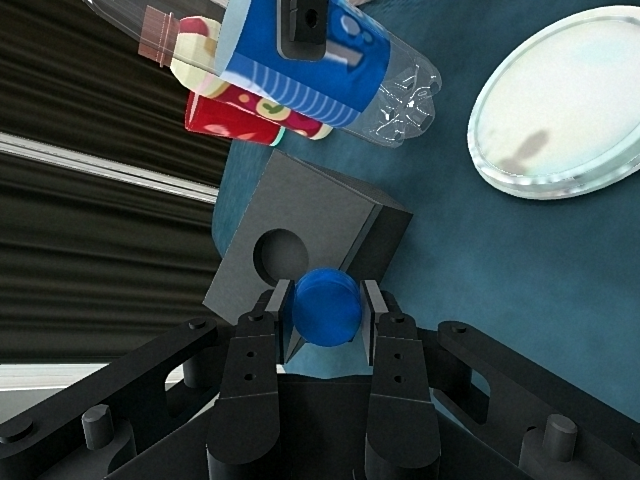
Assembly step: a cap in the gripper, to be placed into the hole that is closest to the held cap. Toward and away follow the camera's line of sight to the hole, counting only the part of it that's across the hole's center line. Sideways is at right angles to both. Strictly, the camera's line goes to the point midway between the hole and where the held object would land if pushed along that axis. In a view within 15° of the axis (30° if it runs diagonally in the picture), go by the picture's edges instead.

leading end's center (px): (327, 299)
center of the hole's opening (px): (280, 258)
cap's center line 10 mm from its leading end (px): (327, 309)
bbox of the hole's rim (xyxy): [252, 228, 308, 288]
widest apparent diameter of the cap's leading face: 68 px
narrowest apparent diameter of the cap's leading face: 62 px
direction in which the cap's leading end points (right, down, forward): [0.02, -0.24, 0.97]
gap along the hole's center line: 20.4 mm
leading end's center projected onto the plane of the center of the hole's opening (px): (337, 290)
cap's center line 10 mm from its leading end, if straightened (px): (320, 305)
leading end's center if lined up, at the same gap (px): (263, 264)

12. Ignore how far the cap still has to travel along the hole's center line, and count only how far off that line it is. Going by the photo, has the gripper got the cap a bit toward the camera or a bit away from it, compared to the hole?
A bit toward the camera, 21.4 mm.

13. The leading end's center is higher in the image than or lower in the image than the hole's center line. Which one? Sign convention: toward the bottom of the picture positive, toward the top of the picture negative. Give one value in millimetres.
30.3

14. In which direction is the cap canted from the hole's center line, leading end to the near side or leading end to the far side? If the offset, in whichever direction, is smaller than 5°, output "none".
far side

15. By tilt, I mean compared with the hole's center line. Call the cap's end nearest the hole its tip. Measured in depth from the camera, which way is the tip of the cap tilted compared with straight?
Away from the camera

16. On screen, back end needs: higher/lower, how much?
Higher, 16°

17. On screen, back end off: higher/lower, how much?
Lower, 16°
